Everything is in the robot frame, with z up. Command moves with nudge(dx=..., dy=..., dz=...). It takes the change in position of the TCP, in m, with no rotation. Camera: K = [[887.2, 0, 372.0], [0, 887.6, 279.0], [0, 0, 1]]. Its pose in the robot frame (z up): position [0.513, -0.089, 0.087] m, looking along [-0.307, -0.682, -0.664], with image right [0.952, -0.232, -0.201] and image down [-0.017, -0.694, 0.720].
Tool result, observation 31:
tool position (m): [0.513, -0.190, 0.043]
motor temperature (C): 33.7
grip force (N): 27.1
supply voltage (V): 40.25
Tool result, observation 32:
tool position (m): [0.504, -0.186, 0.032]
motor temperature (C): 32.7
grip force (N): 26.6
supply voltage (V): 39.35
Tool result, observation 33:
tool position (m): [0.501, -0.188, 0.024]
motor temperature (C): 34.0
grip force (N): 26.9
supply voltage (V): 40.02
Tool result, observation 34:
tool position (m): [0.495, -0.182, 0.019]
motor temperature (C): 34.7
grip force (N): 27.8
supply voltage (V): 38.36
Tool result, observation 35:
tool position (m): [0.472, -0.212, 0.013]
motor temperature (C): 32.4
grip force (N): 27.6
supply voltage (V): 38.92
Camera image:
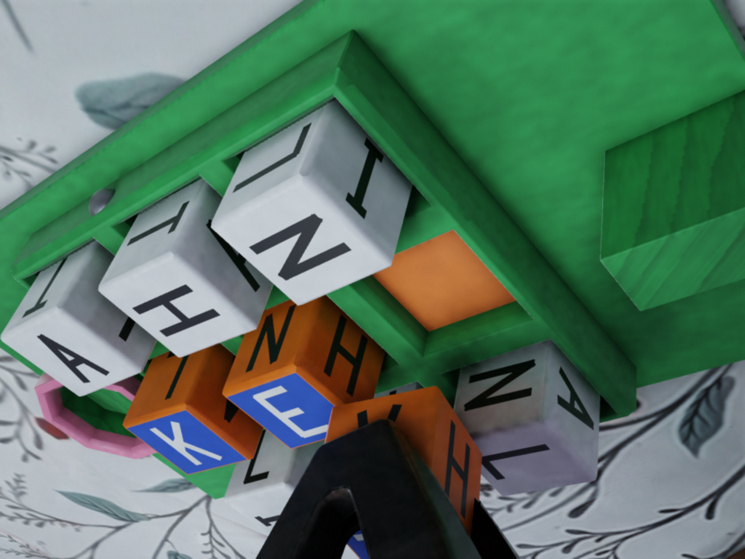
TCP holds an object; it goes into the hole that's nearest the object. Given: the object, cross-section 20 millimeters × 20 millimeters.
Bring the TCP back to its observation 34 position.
nudge(dx=0.023, dy=0.030, dz=0.006)

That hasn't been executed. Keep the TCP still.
nudge(dx=0.000, dy=0.000, dz=0.000)
